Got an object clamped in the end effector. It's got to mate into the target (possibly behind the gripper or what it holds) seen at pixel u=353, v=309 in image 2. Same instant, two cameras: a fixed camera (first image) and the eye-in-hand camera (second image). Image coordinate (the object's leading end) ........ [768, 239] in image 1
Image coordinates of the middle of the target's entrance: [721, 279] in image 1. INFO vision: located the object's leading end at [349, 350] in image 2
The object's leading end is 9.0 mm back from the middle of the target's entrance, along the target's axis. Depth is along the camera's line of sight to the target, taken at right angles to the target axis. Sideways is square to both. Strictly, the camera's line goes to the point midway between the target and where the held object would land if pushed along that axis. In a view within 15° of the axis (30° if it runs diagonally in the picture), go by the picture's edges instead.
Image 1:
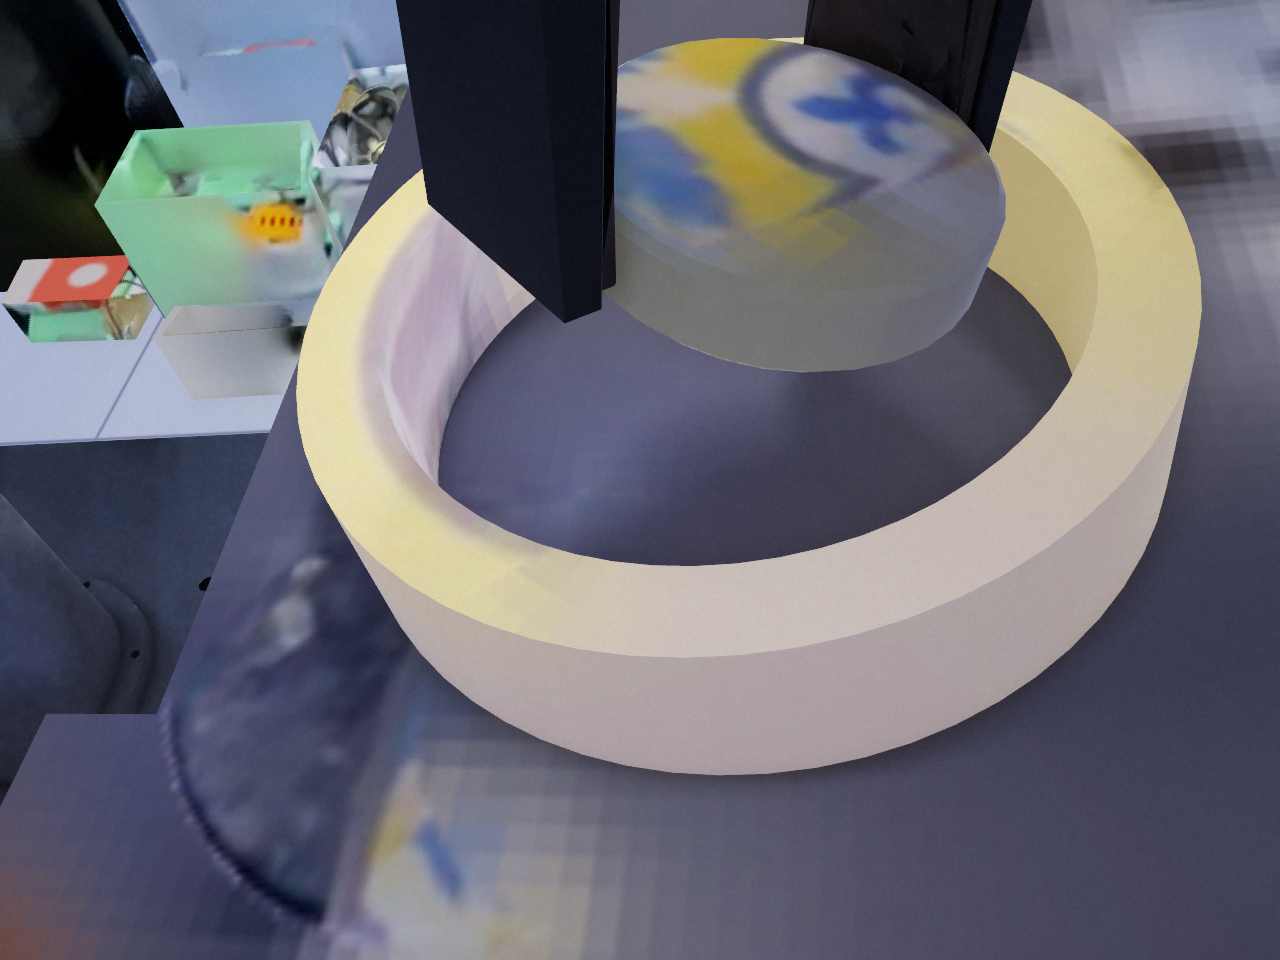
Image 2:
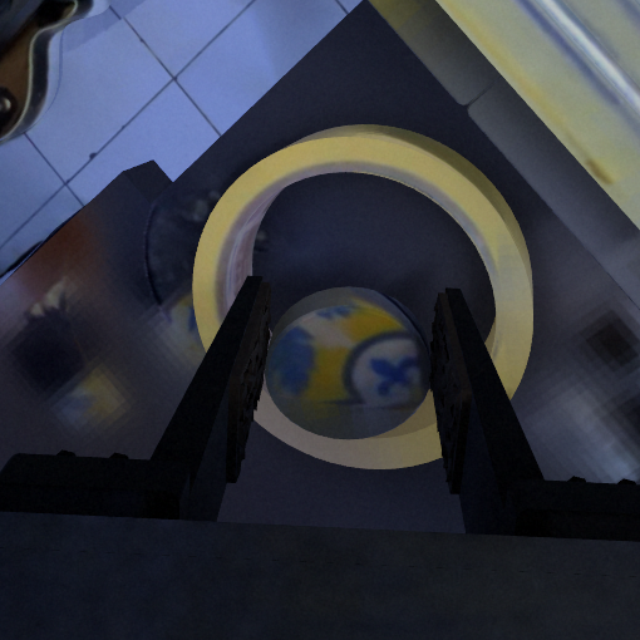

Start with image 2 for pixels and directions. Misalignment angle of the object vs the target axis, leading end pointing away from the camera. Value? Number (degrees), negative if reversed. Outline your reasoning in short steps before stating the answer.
Leading end at [349, 350]
10 mm back along its center line: [348, 375]
If it were straight, that would be at [339, 368]
The difference has a component of 2.3 px away from the camera
At about 3.37 px/mm, that's 2.3 / 3.37 = 0.7 mm
Its back end leans asin(0.7 / 10) = 4° that way, so its leading end points toward the camera
=> -4

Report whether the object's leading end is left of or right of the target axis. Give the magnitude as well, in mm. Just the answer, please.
Right, 4.5 mm

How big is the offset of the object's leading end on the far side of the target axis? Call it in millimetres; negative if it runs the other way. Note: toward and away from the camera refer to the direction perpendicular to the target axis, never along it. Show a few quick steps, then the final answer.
Image 2: leading end at [349, 350], target at [353, 309]
Image 1: leading end at [768, 239], target at [721, 279]
Let g be the gap along the axis, d the offset away from image 2's camera, and s the offset to the right in image 2
s ≈ 4.5 mm
In image 2 it looks 10.0 mm out along the axis: 0.47 g + 0.88 d - 0.02 s = 10.0
In image 1 it looks 3.2 mm out along the axis: 0.77 g - 0.63 d + 0.11 s = 3.2
Solving: g = 9.0 mm, d = 6.7 mm
=> +6.7

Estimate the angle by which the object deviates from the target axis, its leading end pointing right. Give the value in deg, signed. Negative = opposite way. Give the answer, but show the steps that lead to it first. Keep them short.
Leading end at [349, 350]
10 mm back along its center line: [348, 375]
If it were straight, that would be at [339, 368]
The difference has a component of 11.0 px right
At about 3.83 px/mm, that's 11.0 / 3.83 = 2.9 mm
Its back end leans asin(2.9 / 10) = 17° that way, so its leading end points left
=> -17

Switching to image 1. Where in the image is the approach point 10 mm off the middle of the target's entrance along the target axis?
[709, 208]

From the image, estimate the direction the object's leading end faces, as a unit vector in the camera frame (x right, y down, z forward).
[-0.12, 0.65, 0.75]

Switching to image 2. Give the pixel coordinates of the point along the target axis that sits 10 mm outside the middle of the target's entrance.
[344, 324]

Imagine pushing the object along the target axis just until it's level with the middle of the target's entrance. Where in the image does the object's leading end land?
[357, 335]

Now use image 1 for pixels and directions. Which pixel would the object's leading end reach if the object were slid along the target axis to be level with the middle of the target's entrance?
[777, 302]
